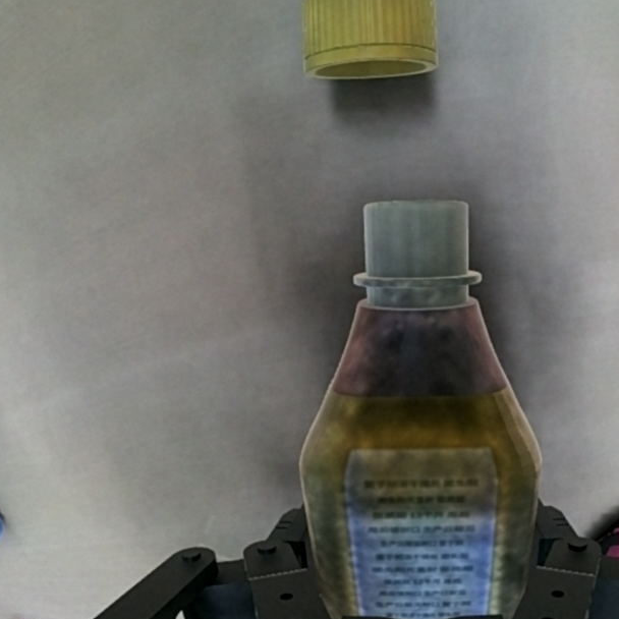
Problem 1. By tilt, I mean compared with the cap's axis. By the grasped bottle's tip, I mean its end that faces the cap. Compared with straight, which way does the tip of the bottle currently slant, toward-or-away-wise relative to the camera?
Away from the camera
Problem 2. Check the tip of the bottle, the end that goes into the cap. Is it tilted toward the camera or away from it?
Away from it
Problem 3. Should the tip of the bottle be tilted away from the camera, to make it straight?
No
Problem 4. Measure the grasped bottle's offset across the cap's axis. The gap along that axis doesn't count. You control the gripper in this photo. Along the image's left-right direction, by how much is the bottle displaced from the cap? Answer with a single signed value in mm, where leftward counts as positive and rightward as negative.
-9.4 mm
